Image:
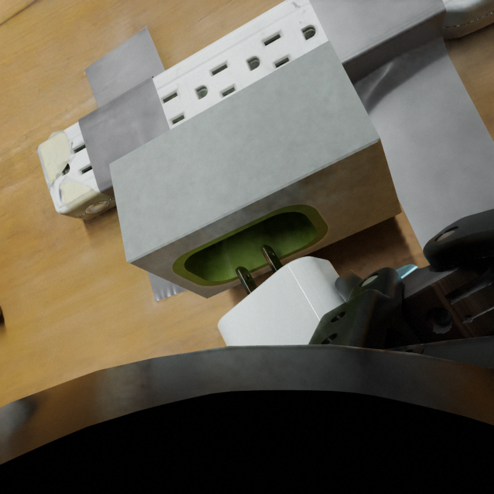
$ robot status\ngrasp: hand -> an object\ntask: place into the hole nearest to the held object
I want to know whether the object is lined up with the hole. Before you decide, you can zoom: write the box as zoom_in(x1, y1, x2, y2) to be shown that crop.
zoom_in(60, 170, 340, 450)
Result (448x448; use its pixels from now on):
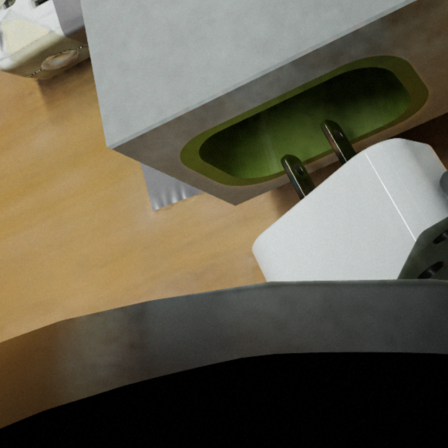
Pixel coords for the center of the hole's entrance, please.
(306, 128)
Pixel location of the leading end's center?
(307, 139)
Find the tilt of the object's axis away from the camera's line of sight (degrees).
65
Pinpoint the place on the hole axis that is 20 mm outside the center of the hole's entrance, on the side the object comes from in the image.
(332, 209)
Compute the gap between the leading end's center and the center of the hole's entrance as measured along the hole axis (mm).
2.7
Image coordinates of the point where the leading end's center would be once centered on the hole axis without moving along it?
(310, 138)
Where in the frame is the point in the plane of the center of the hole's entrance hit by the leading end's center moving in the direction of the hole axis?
(304, 128)
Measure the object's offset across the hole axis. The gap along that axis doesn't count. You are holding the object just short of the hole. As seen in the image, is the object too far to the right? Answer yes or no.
No
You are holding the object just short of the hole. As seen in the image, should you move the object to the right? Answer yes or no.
Yes
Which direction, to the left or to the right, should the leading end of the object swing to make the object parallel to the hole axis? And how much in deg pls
11° right
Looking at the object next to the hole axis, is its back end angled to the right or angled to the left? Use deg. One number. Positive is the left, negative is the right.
-11
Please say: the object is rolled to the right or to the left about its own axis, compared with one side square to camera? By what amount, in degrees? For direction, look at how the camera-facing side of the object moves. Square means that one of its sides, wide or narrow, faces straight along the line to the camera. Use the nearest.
27° left
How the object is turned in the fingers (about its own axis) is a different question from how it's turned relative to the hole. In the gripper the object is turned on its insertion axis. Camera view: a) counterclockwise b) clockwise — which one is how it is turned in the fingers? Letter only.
a
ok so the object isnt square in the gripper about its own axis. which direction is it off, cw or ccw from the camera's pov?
ccw
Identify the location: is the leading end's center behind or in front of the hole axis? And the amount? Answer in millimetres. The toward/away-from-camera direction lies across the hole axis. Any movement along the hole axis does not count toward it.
0.1 mm in front
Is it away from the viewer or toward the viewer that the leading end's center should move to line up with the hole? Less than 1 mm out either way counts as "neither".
neither
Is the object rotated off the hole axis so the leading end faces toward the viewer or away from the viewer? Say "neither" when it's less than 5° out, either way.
neither
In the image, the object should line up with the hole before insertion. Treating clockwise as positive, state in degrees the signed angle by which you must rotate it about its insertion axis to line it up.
+15°
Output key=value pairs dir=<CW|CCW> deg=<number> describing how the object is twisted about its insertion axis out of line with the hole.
dir=CCW deg=15
